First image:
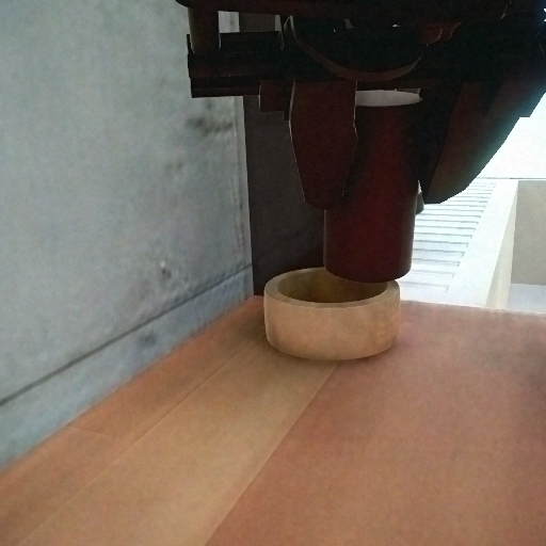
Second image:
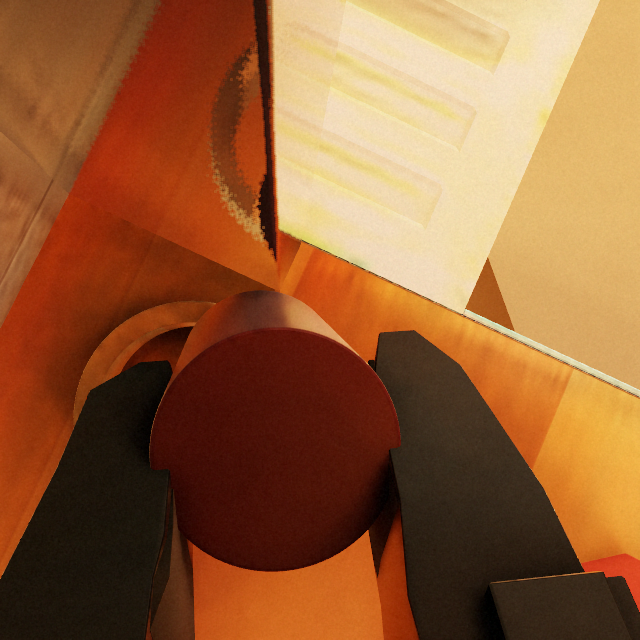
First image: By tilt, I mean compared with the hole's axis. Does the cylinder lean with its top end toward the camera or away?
toward
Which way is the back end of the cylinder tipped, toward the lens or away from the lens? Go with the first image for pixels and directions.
Toward the lens
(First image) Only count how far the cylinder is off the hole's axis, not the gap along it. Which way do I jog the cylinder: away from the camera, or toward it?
toward
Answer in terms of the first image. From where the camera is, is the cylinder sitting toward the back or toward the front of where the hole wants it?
back
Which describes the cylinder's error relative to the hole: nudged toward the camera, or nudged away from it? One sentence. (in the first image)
It's nudged away from the camera.
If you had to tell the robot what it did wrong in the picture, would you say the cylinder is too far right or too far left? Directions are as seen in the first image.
I'd say it's too far right.
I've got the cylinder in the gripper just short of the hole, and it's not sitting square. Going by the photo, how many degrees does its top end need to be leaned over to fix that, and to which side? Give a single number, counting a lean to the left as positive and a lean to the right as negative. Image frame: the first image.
2°
